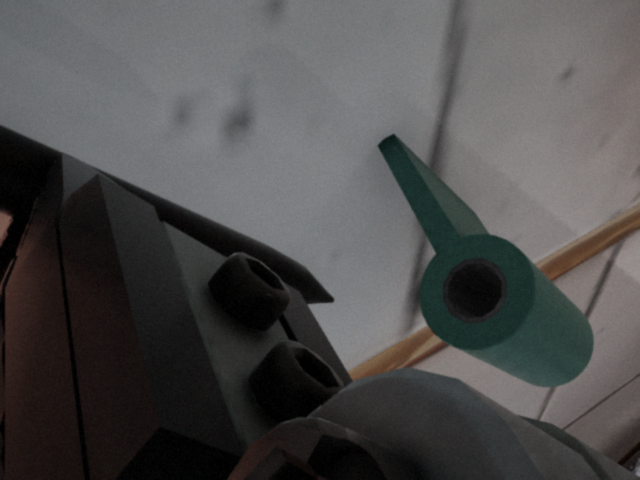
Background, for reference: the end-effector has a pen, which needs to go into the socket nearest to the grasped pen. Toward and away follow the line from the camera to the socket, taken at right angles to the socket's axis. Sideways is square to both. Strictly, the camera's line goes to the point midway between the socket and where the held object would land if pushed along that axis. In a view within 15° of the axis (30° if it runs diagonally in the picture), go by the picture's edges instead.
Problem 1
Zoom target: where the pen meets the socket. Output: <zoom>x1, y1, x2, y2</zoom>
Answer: <zoom>220, 90, 610, 480</zoom>
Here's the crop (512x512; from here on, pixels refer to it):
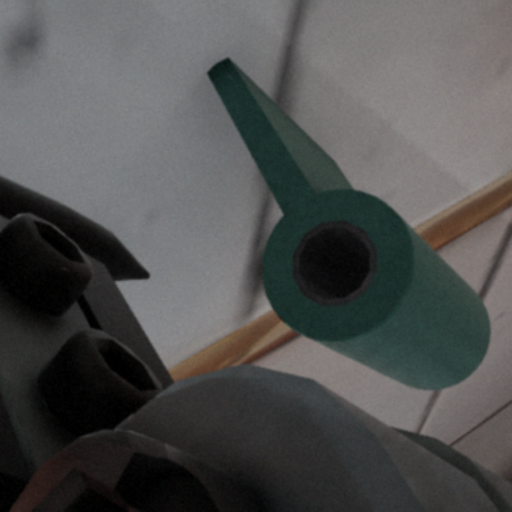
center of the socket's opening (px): [333, 262]
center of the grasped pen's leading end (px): [147, 275]
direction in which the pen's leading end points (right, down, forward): [0.53, 0.27, 0.80]
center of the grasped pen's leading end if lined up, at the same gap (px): [263, 212]
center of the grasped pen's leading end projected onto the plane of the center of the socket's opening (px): [232, 314]
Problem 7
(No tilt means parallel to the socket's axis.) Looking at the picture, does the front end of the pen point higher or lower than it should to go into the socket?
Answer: higher
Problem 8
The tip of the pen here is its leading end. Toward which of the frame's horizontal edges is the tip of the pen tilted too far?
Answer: Toward the top edge
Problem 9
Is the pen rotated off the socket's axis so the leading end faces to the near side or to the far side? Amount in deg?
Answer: near side, 1°
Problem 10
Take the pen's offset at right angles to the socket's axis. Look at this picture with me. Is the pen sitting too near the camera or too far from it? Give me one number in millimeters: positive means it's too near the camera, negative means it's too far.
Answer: -11.2 mm
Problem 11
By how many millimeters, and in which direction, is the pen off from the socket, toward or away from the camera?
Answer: 11.2 mm away from the camera
